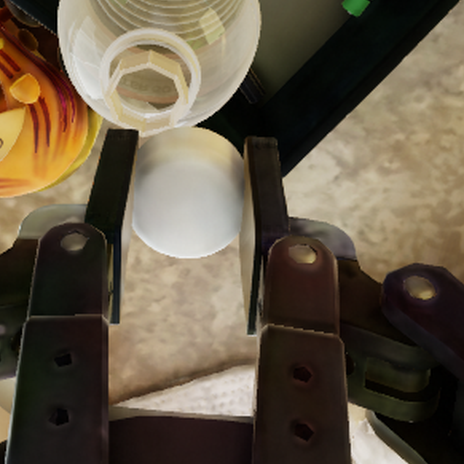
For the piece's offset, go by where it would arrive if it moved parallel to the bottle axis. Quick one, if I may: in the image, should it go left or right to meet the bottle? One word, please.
left
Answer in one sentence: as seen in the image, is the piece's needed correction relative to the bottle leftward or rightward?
Its needed correction is leftward.
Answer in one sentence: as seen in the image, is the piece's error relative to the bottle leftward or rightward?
Its error is rightward.
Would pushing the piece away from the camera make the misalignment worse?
Yes
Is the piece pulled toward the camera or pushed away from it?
pushed
